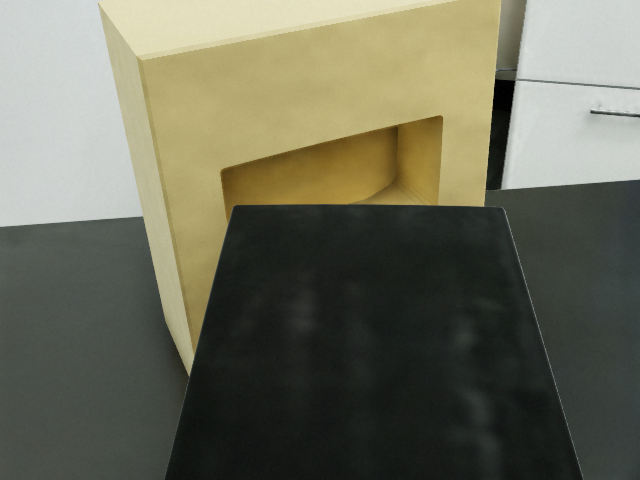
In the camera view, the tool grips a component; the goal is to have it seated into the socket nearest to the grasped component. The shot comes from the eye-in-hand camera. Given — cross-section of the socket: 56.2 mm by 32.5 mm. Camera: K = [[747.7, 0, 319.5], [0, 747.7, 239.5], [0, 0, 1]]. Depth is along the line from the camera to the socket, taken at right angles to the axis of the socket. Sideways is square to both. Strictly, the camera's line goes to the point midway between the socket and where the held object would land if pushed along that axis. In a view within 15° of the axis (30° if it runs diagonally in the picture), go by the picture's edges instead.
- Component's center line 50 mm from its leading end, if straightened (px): (511, 427)
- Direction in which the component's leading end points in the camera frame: [0.05, -0.57, 0.82]
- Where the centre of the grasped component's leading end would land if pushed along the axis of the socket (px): (313, 202)
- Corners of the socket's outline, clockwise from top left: (219, 167), (443, 113), (438, 226), (236, 287)
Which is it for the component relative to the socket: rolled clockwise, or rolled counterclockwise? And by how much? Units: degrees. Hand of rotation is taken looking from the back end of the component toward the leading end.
Clockwise, 1°
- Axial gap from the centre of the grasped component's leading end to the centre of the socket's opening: 27.7 mm
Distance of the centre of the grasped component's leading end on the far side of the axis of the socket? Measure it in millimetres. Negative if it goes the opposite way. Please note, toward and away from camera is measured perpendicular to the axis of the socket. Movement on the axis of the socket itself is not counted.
-4.8
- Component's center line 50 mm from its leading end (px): (366, 456)
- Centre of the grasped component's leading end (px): (366, 262)
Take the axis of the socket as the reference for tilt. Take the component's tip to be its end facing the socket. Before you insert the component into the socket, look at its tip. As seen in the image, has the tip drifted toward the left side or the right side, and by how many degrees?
The right side, 23 degrees
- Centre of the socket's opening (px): (339, 200)
